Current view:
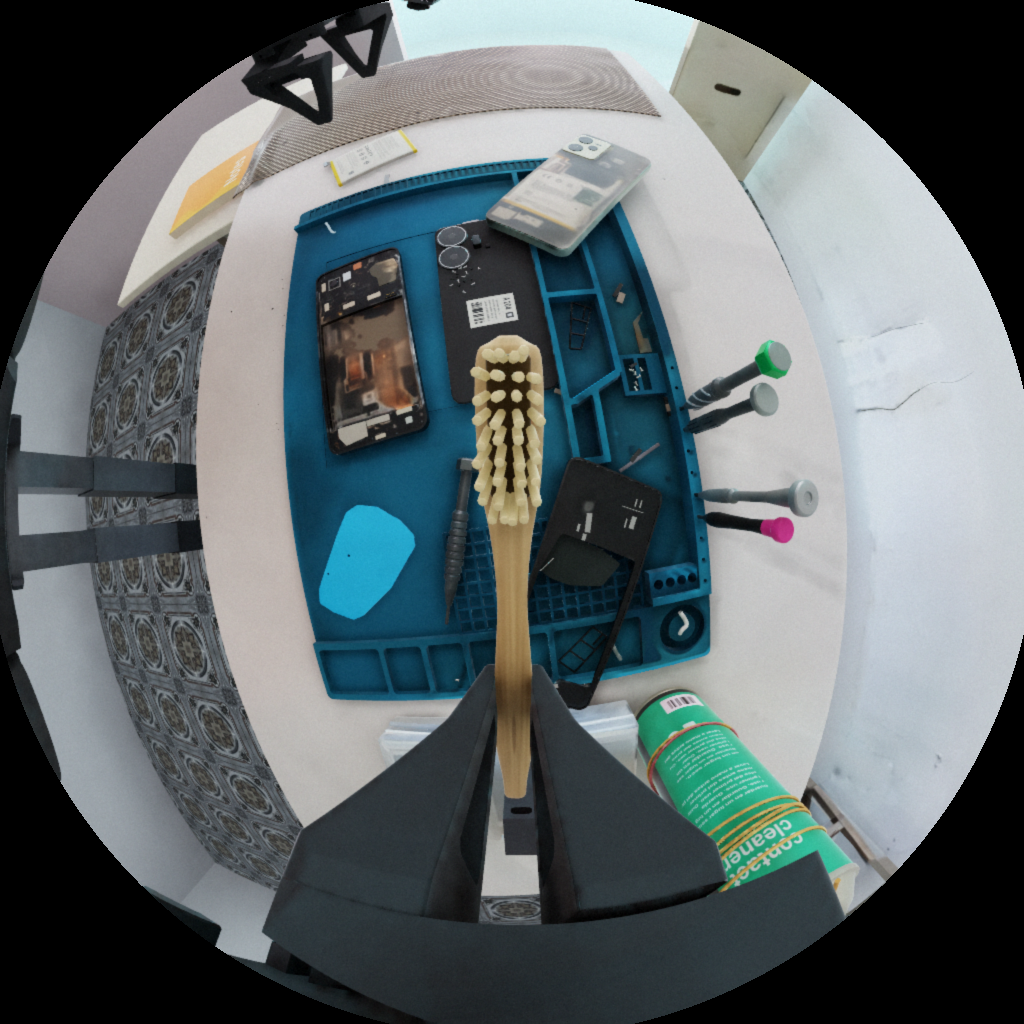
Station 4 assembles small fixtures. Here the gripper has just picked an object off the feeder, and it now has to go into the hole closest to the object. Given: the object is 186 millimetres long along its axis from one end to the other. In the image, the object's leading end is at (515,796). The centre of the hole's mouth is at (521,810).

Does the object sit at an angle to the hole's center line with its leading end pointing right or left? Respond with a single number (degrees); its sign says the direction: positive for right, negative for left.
-1
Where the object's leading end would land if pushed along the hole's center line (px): (516,822)
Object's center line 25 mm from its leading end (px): (515,779)
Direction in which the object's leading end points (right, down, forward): [0.01, 0.89, 0.45]

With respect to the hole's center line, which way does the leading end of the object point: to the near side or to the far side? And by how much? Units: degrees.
26° to the far side

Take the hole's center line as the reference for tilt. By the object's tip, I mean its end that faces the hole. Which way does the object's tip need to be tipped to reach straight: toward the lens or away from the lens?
Toward the lens, by 26°.
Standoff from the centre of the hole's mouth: 21.9 mm

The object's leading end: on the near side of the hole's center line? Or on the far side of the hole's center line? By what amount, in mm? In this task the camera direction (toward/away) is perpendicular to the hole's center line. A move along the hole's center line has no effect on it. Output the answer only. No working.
9.1 mm to the near side

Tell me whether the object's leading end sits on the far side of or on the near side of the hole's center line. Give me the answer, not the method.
Near side

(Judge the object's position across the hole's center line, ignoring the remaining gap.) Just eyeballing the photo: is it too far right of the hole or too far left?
It's too far left.

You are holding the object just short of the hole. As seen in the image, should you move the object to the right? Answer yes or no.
Yes
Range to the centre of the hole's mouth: 21.7 cm
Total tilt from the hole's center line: 26°
